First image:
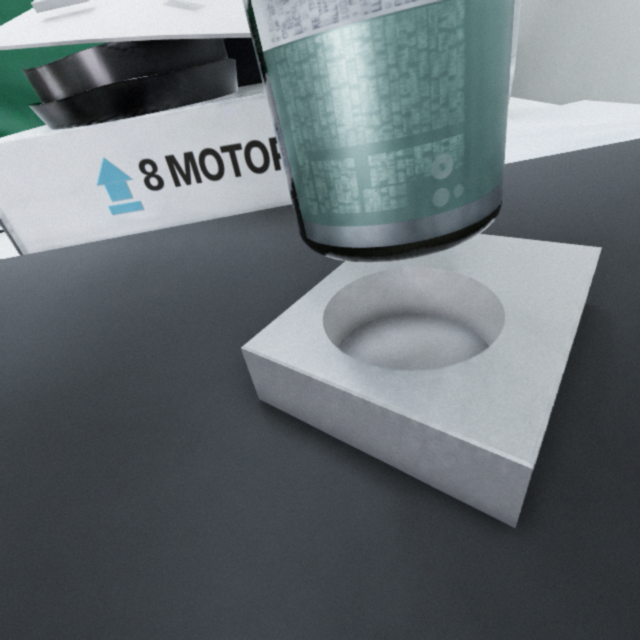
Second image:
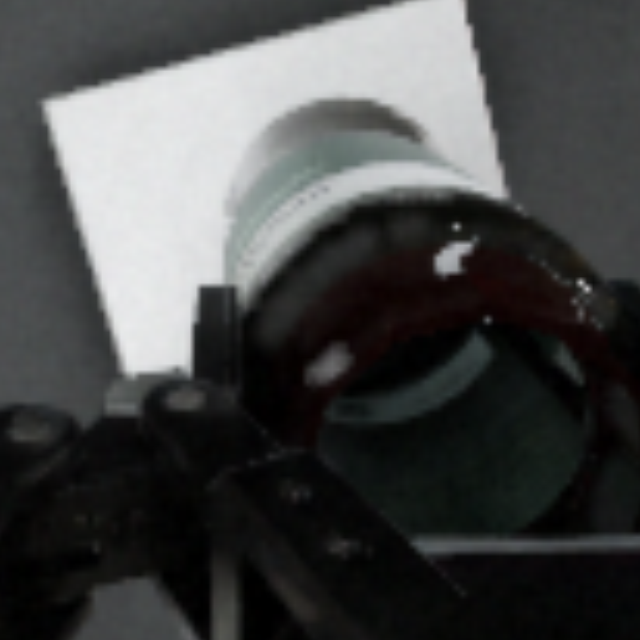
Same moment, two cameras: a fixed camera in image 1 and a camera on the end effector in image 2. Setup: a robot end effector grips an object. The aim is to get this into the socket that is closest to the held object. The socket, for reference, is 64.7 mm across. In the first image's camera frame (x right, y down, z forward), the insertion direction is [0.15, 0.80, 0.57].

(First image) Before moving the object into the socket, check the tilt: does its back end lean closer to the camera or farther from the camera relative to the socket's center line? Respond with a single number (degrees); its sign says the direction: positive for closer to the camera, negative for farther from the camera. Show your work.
If it were straight, the object would be seen about 68° from end-on
It's seen about 69° from end-on
Its back end leans 69 - 68 = 1° farther from the camera, so its leading end points closer to the camera
So: -1
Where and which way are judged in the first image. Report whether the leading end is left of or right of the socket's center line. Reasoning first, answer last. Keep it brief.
Leading end at x=395, y=223, socket at x=408, y=309
Gap along the axis ≈ 32.2 mm
Pushed straight in, it lands at x=398, y=303
Its miss has a component of 9.7 px left
Scale that way ≈ 2.71 px/mm
Offset = 9.7 / 2.71 = 3.6 mm
So: left
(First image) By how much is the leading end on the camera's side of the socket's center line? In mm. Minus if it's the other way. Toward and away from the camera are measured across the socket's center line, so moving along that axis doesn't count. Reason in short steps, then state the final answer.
Leading end at x=395, y=223, socket at x=408, y=309
Gap along the axis ≈ 32.2 mm
Pushed straight in, it lands at x=398, y=303
Its miss has a component of 6.5 px farther from the camera
Scale that way ≈ 1.5 px/mm
Offset = 6.5 / 1.5 = 4.3 mm
So: -4.3
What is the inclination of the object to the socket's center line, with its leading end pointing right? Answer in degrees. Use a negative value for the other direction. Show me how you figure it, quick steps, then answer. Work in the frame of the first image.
Leading end at x=395, y=223
50 mm back along its center line: x=377, y=41
If it were straight, that would be at x=387, y=39
The difference has a component of 10.3 px left
At about 3.96 px/mm, that's 10.3 / 3.96 = 2.6 mm
Its back end leans asin(2.6 / 50) = 3° that way, so its leading end points right
So: 3
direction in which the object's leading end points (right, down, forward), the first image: [0.20, 0.81, 0.54]
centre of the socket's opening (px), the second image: x=341, y=214
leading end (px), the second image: x=353, y=257
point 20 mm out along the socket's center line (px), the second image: x=350, y=226
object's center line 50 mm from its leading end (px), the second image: x=389, y=323
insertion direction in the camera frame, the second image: [0.00, -0.17, 0.98]
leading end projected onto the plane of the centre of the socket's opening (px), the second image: x=338, y=234
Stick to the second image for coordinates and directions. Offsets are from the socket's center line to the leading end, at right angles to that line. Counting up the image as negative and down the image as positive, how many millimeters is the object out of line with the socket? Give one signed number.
+5.5 mm
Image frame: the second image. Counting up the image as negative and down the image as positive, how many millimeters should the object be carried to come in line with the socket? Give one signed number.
-5.5 mm
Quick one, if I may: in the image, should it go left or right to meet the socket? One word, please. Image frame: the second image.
right
